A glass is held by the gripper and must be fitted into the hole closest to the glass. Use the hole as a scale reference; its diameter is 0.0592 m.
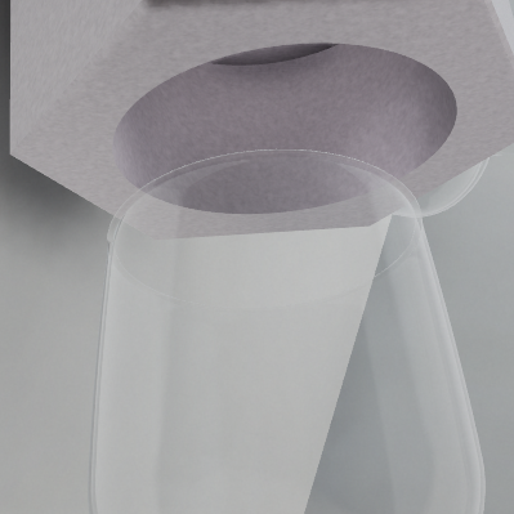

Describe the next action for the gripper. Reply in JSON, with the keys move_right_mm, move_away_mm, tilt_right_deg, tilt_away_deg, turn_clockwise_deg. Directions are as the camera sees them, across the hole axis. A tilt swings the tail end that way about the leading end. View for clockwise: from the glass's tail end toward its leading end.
{"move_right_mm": 5.5, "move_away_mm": -7.1, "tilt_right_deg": 2, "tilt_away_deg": 8, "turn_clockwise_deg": 0}
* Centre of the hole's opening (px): (284, 142)
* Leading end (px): (264, 239)
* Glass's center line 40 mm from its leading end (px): (281, 467)
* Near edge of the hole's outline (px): (275, 46)
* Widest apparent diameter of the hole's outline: 346 px
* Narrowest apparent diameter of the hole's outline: 165 px
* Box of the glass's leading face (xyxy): [107, 147, 421, 308]
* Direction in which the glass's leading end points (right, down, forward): [-0.05, -0.84, 0.54]
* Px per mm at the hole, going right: 5.8
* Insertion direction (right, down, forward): [-0.10, -0.90, 0.42]
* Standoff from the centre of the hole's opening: 15 mm
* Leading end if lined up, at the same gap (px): (295, 218)
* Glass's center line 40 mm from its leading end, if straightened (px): (292, 474)
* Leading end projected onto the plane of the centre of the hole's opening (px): (255, 164)
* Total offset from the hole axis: 9 mm
